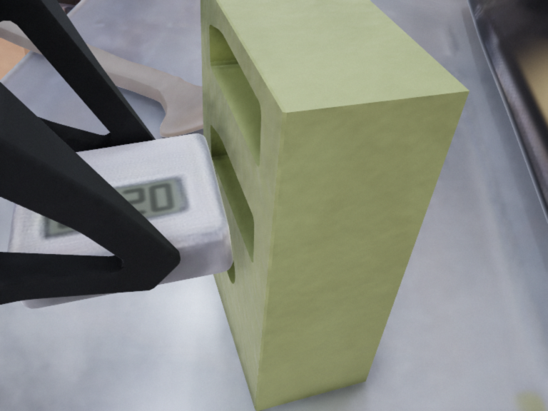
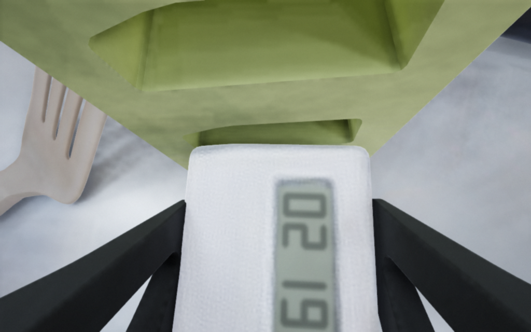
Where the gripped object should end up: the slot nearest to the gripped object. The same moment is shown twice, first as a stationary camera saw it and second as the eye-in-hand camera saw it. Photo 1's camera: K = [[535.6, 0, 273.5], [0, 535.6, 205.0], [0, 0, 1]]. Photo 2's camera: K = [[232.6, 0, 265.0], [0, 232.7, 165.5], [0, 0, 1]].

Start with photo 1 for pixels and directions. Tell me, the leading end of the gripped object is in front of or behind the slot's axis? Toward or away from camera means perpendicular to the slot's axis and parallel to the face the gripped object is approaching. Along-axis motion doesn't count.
in front
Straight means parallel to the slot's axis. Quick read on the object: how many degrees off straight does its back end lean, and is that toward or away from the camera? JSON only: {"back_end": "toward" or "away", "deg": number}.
{"back_end": "away", "deg": 7}
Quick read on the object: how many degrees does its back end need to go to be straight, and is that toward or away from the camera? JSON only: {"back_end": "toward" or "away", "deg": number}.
{"back_end": "toward", "deg": 7}
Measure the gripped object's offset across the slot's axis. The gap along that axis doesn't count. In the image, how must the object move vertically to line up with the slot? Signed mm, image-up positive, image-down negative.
+1.6 mm
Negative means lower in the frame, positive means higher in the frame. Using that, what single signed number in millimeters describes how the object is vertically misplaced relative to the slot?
-1.6 mm
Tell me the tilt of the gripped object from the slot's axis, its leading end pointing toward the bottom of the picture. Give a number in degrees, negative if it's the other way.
-1
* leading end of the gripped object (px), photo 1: [218, 190]
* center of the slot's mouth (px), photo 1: [230, 183]
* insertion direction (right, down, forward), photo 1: [0.95, -0.16, 0.27]
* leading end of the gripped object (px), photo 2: [277, 149]
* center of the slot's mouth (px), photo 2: [271, 136]
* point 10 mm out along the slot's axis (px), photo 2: [272, 166]
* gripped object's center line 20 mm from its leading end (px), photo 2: [275, 215]
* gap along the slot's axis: 4.3 mm
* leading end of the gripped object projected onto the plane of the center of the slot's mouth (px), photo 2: [276, 137]
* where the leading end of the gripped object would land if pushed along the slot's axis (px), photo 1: [231, 188]
